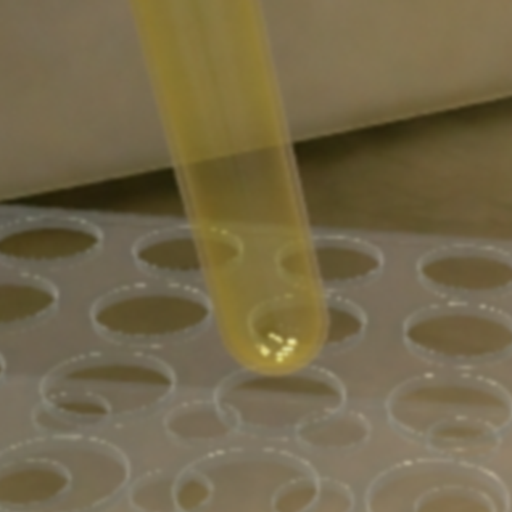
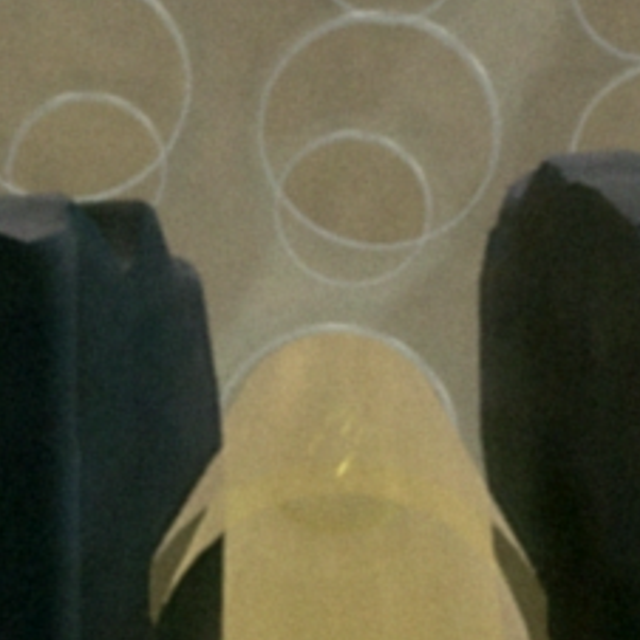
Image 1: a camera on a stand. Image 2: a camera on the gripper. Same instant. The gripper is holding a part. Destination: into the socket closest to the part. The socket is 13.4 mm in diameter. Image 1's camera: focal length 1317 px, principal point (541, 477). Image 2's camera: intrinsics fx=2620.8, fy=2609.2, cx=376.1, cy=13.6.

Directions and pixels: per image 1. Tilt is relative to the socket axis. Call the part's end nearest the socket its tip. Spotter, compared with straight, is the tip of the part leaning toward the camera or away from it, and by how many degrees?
Toward the camera, 4°
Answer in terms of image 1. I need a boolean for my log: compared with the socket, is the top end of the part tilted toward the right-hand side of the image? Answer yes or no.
no
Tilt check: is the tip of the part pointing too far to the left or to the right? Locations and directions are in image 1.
right
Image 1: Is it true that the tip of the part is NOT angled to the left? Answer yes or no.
yes
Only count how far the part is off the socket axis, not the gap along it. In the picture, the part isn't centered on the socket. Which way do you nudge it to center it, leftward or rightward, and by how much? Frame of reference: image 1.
Leftward, 0.7 mm
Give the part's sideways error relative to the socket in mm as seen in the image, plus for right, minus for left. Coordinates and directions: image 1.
+0.7 mm
